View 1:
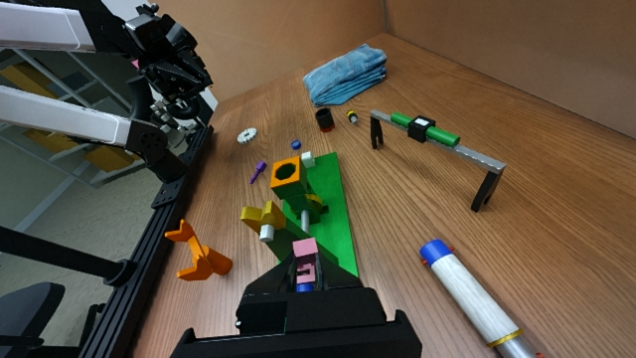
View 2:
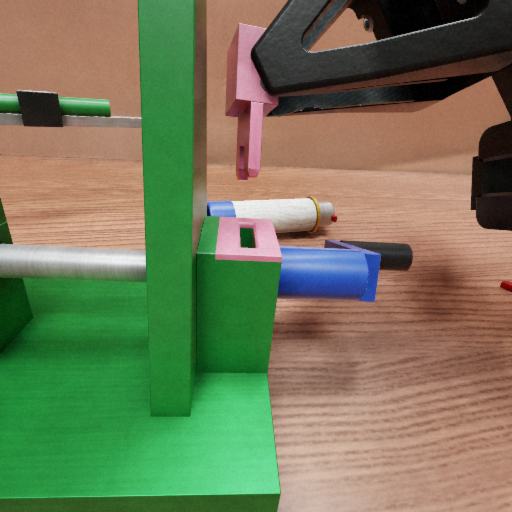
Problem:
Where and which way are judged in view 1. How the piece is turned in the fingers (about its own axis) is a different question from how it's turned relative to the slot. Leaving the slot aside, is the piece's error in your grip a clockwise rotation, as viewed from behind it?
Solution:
No
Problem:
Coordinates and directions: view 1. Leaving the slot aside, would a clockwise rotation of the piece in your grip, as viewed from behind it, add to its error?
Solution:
No
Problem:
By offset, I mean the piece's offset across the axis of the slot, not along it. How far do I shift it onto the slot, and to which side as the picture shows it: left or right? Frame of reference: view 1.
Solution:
13 mm to the left
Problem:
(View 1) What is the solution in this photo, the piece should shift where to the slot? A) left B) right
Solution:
A
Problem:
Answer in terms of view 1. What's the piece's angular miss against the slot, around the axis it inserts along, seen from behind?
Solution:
11 degrees counterclockwise
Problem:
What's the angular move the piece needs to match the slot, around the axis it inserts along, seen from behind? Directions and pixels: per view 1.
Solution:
11 degrees clockwise
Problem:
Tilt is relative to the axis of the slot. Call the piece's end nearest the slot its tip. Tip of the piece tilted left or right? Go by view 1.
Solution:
Left
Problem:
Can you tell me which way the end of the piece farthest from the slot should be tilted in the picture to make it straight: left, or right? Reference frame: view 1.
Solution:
Left
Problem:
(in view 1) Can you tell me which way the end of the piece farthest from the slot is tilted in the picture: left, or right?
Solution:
Right
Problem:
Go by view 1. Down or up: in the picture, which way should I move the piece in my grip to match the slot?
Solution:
down
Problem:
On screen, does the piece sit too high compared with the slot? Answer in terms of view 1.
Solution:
Yes
